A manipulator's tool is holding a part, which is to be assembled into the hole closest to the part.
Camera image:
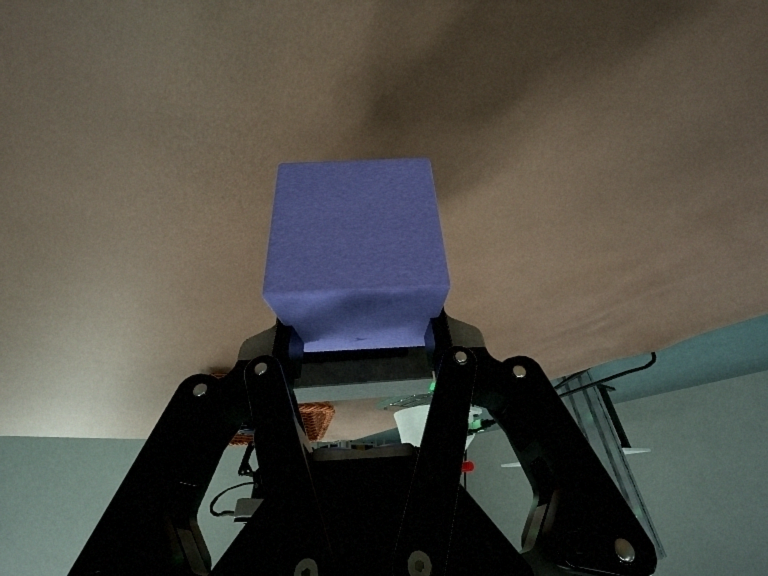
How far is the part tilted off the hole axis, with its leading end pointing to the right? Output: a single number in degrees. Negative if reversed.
-0.2
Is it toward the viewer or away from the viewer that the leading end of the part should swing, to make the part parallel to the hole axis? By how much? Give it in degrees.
Toward, 5.6 deg
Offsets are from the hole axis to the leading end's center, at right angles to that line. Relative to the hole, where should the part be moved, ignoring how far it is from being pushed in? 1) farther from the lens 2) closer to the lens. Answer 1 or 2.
1
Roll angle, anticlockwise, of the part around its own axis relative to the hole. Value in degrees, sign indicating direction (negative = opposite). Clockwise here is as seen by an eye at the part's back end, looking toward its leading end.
-0.8
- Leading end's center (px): x=364, y=294
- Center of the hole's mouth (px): x=350, y=310
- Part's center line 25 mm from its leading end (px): x=361, y=270
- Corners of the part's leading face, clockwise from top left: x=309, y=249, x=416, y=244, x=428, y=346, x=303, y=353
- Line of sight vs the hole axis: 29.1 deg
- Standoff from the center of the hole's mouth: 20.7 mm
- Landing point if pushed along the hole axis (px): x=366, y=313
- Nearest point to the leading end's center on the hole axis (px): x=346, y=291
